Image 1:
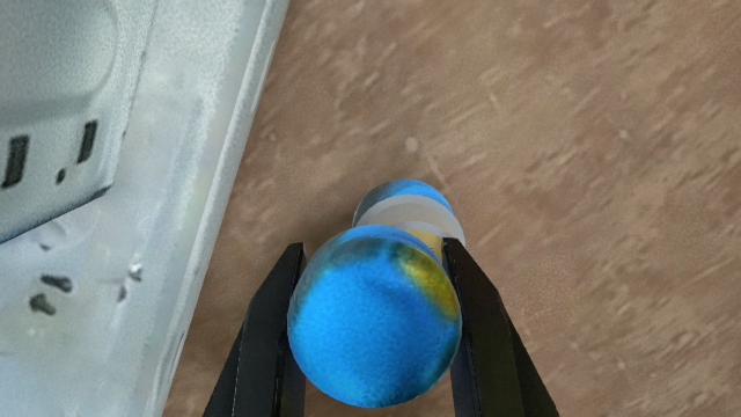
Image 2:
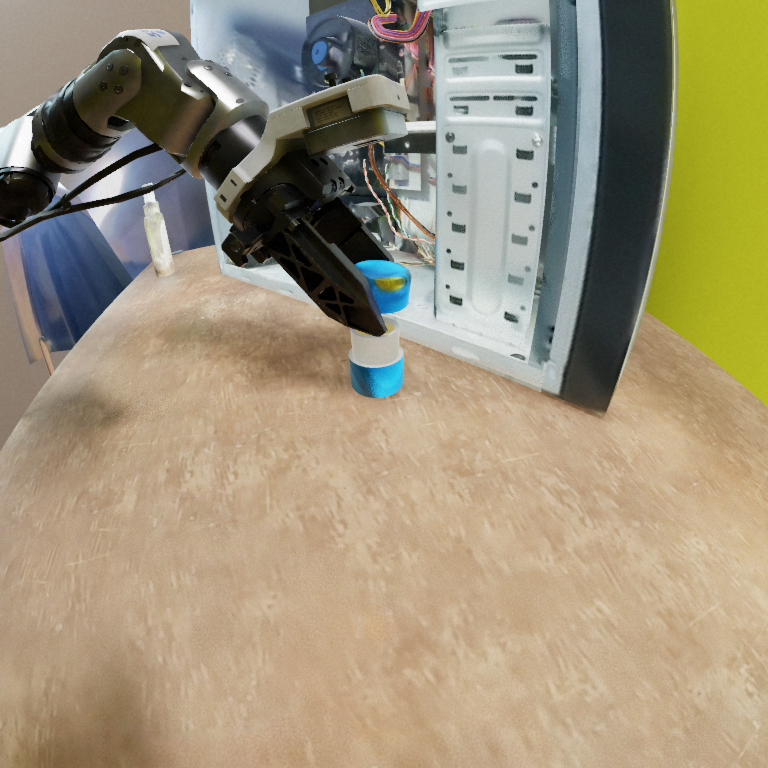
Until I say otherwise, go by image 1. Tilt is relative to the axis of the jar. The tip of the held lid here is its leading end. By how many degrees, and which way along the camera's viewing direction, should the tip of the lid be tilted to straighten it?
7.0° toward the camera
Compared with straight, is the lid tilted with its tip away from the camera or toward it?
It's tilted with its tip away from the camera.
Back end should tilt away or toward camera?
away
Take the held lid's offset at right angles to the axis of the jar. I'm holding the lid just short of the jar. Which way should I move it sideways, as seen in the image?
Right.
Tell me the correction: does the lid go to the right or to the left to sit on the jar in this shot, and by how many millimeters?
To the right, 9 millimeters
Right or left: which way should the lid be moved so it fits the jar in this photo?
right
